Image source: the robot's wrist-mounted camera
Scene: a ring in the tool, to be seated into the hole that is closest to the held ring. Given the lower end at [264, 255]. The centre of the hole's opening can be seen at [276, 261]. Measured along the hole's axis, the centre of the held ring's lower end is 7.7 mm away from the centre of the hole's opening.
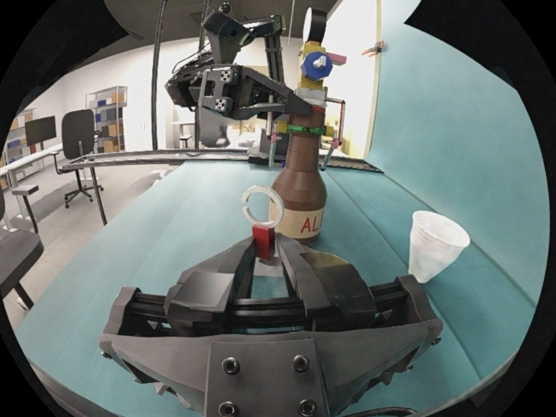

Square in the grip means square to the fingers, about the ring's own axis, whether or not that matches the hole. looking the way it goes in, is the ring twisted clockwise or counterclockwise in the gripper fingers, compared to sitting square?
clockwise

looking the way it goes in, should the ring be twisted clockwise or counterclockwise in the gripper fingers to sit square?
counterclockwise

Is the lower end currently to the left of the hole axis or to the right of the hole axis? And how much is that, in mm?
9.5 mm left

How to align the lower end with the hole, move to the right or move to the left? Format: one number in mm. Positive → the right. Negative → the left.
9.5

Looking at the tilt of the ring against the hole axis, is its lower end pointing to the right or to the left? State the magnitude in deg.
5° right

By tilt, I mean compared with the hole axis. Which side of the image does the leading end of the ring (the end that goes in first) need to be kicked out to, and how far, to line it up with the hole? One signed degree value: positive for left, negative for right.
5°

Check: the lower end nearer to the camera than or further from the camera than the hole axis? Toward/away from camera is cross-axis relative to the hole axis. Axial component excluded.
nearer

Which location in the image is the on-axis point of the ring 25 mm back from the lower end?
[263, 228]

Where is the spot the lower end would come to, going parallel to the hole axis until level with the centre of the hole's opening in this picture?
[264, 262]
